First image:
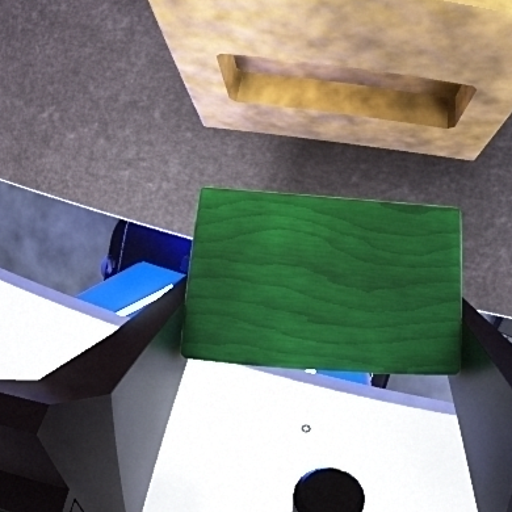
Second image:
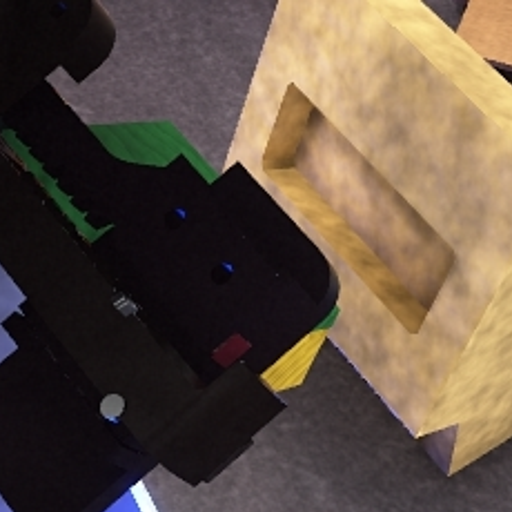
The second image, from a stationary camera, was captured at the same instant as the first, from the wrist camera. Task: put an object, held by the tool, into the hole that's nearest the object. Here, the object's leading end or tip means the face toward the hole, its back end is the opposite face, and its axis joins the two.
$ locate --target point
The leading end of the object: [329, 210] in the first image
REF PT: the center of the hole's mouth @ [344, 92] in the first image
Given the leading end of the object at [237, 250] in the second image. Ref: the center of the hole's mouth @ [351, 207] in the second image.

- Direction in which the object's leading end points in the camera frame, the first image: [0.05, -0.94, 0.33]
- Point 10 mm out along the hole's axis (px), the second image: [322, 210]
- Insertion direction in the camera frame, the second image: [0.65, -0.22, 0.73]
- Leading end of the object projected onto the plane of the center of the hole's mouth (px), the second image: [340, 234]
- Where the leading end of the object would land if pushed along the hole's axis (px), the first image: [343, 106]
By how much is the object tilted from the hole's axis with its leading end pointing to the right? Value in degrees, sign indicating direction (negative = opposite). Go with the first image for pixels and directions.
-3
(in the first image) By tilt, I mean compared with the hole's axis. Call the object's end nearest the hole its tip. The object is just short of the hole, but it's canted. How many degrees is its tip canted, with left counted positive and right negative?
+3°
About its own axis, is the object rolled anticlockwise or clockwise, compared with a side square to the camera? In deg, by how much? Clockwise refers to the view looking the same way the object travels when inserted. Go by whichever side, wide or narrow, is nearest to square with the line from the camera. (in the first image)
Clockwise, 2°
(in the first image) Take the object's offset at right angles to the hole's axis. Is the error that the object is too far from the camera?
Yes
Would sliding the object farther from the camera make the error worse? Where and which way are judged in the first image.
Yes
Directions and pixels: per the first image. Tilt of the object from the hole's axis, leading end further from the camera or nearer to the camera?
Further
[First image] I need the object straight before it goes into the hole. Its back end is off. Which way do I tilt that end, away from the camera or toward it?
Away from the camera.
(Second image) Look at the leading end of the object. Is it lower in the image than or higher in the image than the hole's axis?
Lower
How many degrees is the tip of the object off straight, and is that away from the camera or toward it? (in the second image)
4°, away from the camera
